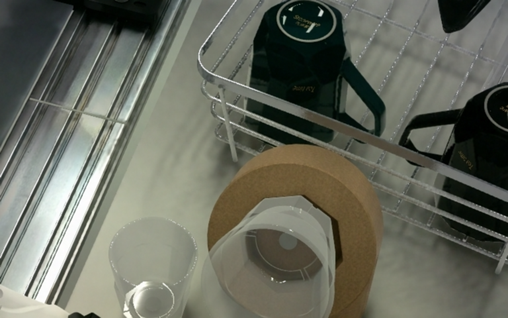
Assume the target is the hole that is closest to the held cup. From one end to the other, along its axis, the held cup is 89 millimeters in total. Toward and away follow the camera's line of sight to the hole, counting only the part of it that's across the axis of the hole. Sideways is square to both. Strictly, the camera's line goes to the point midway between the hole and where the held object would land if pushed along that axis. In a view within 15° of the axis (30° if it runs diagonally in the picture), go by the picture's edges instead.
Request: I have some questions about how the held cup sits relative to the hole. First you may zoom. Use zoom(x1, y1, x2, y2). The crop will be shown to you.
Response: zoom(170, 130, 350, 310)
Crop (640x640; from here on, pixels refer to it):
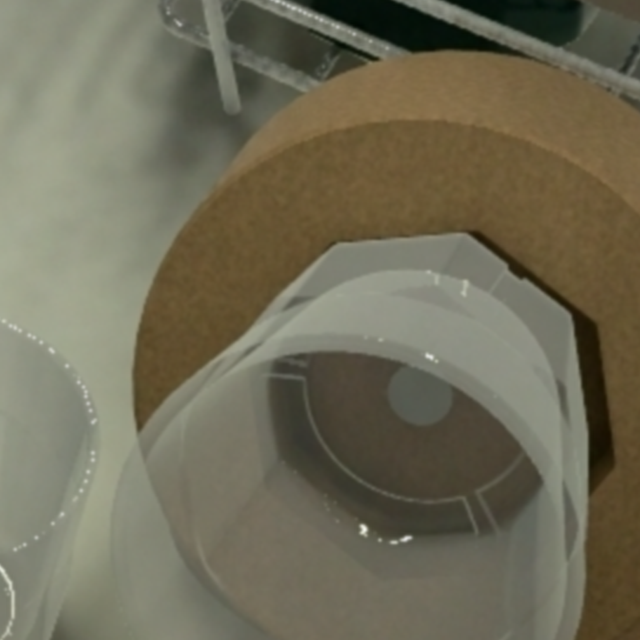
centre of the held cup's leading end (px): (423, 387)
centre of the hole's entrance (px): (429, 407)
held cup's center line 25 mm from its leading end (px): (402, 433)
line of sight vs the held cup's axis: 22.6°
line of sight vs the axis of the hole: 21.8°
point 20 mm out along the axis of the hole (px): (411, 442)
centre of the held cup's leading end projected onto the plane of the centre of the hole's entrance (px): (425, 383)
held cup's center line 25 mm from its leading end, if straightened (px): (400, 430)

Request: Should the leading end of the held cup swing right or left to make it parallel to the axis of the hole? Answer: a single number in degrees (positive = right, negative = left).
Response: 1.3

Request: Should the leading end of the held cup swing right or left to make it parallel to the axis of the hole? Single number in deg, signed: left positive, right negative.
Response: -1.3

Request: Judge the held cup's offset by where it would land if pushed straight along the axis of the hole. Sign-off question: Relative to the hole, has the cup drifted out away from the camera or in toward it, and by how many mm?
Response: In toward the camera, 4.1 mm

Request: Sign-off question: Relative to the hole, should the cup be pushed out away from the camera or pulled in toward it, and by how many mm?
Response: Out away from the camera, 4.1 mm

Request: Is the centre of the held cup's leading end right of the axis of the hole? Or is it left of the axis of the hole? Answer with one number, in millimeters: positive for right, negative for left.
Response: -2.8

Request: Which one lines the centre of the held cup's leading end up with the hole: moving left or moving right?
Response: right
